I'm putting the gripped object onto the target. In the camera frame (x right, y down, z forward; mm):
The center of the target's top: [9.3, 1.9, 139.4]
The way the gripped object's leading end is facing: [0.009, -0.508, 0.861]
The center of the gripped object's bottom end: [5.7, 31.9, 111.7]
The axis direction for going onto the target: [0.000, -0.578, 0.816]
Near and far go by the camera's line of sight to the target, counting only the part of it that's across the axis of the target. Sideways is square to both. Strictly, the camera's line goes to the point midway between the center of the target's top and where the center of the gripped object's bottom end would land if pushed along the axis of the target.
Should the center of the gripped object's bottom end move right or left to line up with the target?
Right
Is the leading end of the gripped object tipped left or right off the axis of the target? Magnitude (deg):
Right, 0.1°
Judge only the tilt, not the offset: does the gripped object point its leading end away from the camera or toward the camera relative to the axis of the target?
Away
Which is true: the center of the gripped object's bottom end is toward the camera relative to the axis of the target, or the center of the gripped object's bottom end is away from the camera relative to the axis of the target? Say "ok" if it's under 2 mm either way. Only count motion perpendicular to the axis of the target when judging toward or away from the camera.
Away
